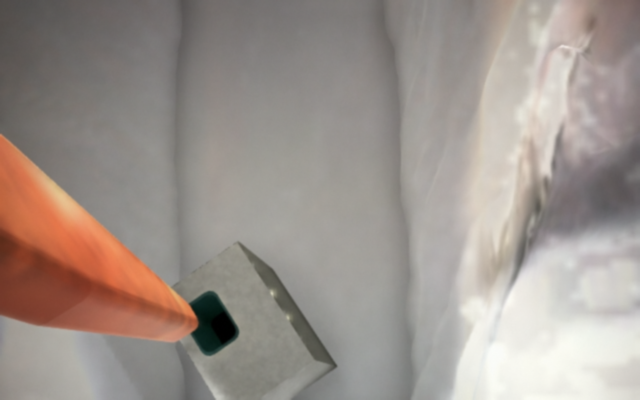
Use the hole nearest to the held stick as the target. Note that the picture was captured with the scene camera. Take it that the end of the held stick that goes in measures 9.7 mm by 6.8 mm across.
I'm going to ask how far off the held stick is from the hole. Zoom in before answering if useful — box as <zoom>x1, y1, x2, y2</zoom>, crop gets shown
<zoom>70, 160, 310, 400</zoom>
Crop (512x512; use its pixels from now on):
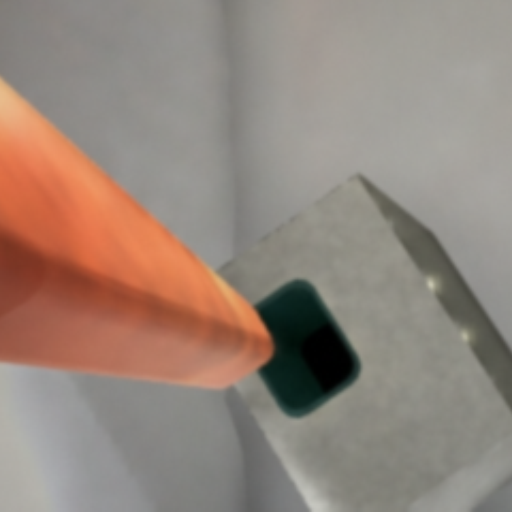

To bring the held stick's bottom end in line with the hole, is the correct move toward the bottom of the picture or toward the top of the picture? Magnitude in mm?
up, 2.5 mm

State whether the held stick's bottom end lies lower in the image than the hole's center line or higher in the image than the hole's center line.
lower

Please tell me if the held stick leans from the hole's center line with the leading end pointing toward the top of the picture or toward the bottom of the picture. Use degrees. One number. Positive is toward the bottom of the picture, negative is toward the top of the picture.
1

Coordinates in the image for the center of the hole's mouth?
[297, 348]

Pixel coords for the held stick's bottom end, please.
[234, 347]

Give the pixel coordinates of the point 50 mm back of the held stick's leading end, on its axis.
[88, 262]

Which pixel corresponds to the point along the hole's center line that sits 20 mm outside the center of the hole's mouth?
[245, 331]

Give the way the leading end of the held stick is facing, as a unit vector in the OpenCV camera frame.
[0.01, 0.25, 0.97]

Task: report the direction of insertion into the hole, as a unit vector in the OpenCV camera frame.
[0.12, 0.23, 0.97]

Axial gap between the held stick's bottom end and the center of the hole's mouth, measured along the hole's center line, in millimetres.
31.9 mm

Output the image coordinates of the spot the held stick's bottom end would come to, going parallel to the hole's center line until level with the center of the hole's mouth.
[319, 370]
